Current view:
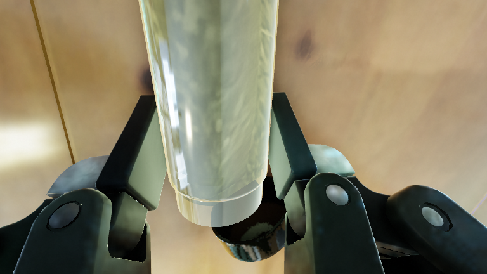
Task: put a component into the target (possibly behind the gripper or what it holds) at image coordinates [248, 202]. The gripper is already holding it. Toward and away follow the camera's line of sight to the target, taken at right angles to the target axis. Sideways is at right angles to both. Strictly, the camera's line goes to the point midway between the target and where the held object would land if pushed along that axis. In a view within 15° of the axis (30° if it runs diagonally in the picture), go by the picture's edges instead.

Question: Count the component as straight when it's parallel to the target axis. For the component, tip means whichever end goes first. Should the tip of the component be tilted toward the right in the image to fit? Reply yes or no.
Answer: yes
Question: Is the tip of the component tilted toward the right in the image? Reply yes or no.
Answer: no
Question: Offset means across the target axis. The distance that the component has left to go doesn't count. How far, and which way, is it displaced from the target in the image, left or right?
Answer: 9.8 mm left
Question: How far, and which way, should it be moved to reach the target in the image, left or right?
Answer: 9.8 mm right
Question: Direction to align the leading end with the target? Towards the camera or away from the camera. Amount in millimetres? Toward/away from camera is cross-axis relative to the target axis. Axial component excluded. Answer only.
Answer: 0.5 mm away
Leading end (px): [220, 191]
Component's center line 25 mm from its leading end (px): [218, 144]
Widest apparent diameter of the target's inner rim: 81 px
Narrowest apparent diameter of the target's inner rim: 58 px
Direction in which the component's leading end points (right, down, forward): [-0.01, 0.94, 0.35]
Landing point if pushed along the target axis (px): [232, 212]
